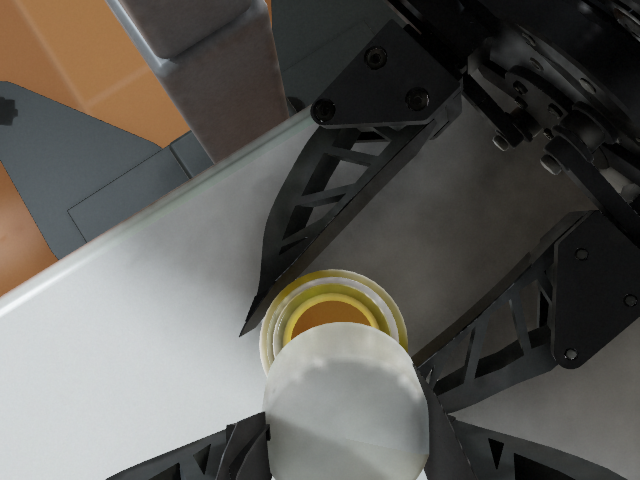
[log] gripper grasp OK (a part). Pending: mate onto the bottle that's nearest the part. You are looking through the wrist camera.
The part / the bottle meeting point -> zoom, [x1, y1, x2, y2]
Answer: [170, 160, 490, 480]
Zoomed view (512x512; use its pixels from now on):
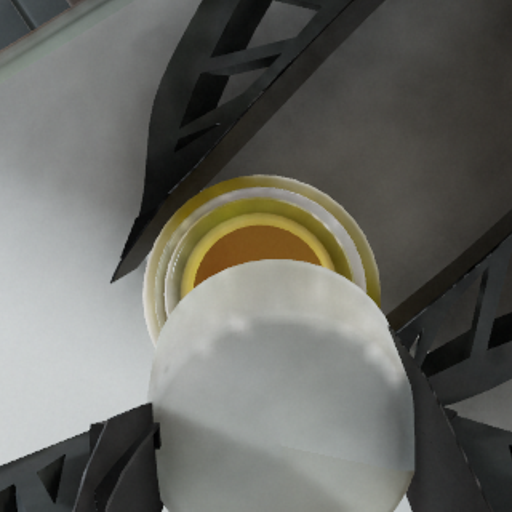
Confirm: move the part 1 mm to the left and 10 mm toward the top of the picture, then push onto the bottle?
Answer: Not yet. Swing the part's rear end 22 degrees toward the top of the picture, pivoting on its leading end. Then make that move, and guide it straight on.
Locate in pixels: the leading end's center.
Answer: (276, 375)
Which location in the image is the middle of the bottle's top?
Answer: (264, 296)
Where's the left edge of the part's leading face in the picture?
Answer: (151, 377)
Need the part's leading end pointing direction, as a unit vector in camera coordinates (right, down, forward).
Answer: [-0.01, -0.21, 0.98]
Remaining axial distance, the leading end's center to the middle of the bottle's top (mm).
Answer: Can't tell exactly when looking along the axis: roughly 0 to 14 mm. A side view would settle it.
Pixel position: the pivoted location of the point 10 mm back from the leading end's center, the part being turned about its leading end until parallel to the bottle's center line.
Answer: (276, 382)
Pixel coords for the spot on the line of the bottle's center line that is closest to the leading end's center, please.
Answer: (264, 296)
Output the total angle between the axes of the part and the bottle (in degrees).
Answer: 22
